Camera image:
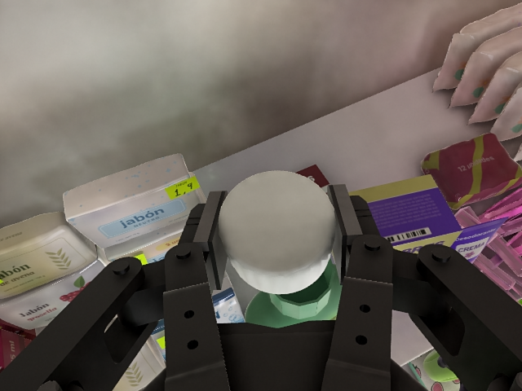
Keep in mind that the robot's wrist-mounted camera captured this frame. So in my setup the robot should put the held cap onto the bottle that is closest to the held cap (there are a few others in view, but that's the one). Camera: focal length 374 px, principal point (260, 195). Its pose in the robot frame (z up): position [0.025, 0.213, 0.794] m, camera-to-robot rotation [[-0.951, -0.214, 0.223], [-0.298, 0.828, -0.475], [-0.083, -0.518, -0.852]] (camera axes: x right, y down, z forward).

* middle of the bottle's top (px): (299, 271)
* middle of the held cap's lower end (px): (279, 246)
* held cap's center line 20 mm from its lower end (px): (278, 231)
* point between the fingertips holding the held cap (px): (278, 212)
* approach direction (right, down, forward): [0.08, 0.52, 0.85]
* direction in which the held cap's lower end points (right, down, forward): [0.08, 0.41, 0.91]
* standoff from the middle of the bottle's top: 43 mm
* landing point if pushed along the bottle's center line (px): (282, 279)

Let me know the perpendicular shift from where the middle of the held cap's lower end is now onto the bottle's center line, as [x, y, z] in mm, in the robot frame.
[-7.3, -6.6, 0.0]

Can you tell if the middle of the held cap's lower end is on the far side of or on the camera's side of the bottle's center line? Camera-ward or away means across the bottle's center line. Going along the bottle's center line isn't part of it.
camera's side

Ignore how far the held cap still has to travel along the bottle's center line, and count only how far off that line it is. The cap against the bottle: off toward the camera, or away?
toward the camera

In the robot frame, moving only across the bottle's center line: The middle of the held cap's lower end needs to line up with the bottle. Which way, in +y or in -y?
-y

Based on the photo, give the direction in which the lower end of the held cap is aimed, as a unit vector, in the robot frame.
[0.04, -0.11, -0.99]

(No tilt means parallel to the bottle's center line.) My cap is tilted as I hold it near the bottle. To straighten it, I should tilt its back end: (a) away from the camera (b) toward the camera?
a

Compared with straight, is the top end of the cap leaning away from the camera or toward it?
Toward

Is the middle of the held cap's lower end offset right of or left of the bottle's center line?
left

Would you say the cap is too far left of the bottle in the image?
Yes
